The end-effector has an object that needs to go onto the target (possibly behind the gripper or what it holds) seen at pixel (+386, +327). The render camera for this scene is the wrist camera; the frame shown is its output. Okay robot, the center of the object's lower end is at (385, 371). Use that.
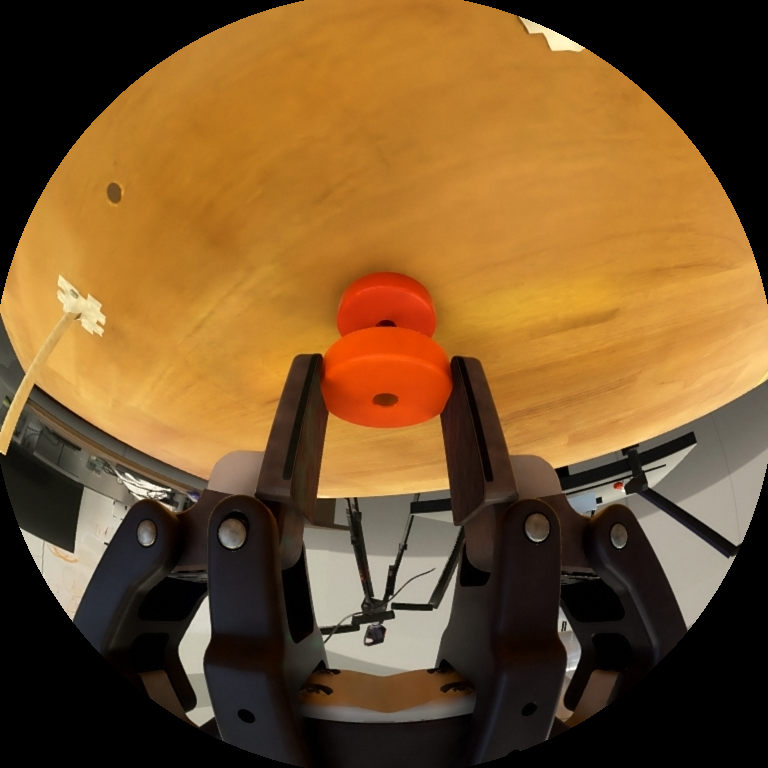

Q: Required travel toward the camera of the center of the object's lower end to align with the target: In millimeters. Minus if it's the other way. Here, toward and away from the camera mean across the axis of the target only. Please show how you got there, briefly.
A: Leading end at (385, 371), target at (386, 327)
Gap along the axis ≈ 24.8 mm
Pushed straight on, it lands at (387, 313)
Its miss has a component of 13.9 px toward the camera
Scale that way ≈ 2.06 px/mm
Offset = 13.9 / 2.06 = 6.7 mm
=> -6.7
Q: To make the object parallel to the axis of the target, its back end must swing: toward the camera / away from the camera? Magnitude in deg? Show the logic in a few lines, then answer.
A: Leading end at (385, 371)
10 mm back along its center line: (385, 401)
If it were straight, that would be at (384, 402)
The difference has a component of 0.2 px toward the camera
At about 1.88 px/mm, that's 0.2 / 1.88 = 0.1 mm
Its back end leans asin(0.1 / 10) = 1° that way, so its leading end points away from the camera
=> 1° away
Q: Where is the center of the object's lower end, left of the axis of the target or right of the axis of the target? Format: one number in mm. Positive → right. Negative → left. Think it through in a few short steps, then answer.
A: Leading end at (385, 371), target at (386, 327)
Gap along the axis ≈ 24.8 mm
Pushed straight on, it lands at (387, 313)
Its miss has a component of 0.8 px right
Scale that way ≈ 2.84 px/mm
Offset = 0.8 / 2.84 = 0.3 mm
=> 0.3
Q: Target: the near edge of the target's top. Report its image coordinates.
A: (387, 286)
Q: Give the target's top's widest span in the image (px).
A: 100
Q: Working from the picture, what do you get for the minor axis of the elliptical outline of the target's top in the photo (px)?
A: 72
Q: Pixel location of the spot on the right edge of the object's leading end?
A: (448, 372)
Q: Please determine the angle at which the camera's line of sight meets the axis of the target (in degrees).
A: 44
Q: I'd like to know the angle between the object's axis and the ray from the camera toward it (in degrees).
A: 53
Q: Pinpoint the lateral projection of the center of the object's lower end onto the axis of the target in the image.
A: (384, 384)
